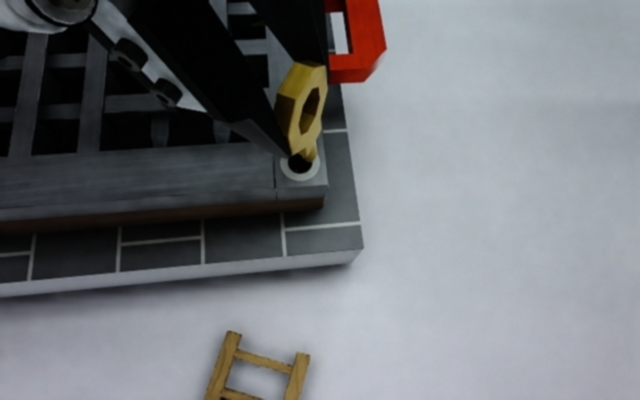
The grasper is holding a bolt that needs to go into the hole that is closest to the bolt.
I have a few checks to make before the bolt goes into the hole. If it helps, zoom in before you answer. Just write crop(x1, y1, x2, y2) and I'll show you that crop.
crop(250, 100, 350, 200)
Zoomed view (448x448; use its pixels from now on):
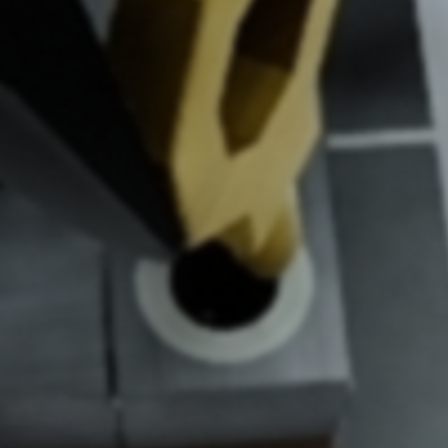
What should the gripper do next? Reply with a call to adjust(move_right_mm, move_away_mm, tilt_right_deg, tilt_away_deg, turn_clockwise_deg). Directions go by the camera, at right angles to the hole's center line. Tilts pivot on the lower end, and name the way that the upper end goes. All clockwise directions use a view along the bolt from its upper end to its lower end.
adjust(-3.7, -1.3, 7, -2, 0)
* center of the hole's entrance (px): [224, 279]
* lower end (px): [269, 260]
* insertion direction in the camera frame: [-0.06, 0.32, 0.95]
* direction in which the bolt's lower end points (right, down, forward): [0.06, 0.36, 0.93]
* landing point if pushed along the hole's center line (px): [268, 267]
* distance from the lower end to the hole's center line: 3.9 mm
